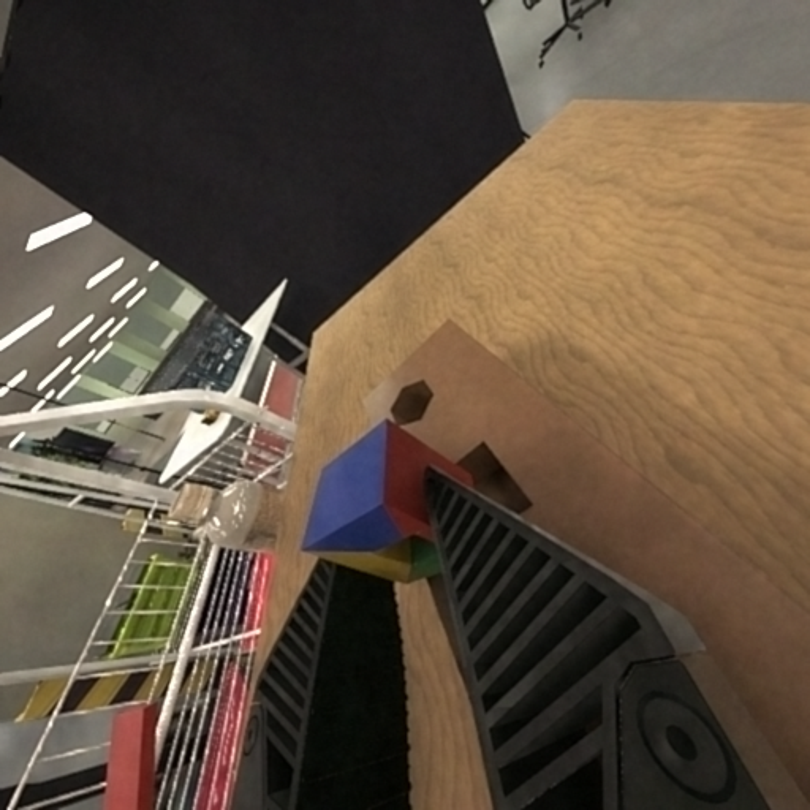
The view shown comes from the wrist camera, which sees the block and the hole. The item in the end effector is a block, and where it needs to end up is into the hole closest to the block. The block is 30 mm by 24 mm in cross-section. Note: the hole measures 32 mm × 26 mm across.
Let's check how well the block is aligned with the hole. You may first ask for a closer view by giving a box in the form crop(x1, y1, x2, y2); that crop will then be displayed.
crop(280, 450, 620, 790)
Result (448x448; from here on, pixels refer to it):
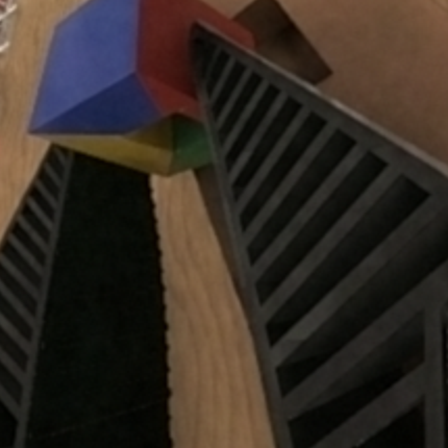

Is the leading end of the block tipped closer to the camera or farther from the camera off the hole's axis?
Closer
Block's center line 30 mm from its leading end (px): [110, 55]

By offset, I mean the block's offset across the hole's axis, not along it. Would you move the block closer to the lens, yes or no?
Yes

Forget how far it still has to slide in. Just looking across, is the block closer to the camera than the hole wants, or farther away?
farther away
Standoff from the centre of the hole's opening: 4.7 mm
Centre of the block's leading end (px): [210, 104]

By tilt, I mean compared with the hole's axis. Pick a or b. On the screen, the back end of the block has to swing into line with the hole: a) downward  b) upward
a

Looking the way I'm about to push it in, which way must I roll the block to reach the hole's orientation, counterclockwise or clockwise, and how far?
Counterclockwise, 15°.

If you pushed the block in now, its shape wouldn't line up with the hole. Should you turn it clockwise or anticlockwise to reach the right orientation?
Turn it anticlockwise.

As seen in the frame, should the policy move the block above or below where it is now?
Above

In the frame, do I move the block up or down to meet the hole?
up
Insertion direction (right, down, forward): [0.61, 0.47, 0.64]
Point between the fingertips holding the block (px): [158, 39]
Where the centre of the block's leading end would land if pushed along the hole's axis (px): [220, 107]

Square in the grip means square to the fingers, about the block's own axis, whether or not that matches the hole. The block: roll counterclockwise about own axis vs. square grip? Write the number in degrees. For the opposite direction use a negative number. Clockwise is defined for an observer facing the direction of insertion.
-1
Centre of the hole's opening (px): [245, 65]
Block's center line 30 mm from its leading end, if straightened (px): [122, 73]
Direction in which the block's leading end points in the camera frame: [0.71, 0.53, 0.46]
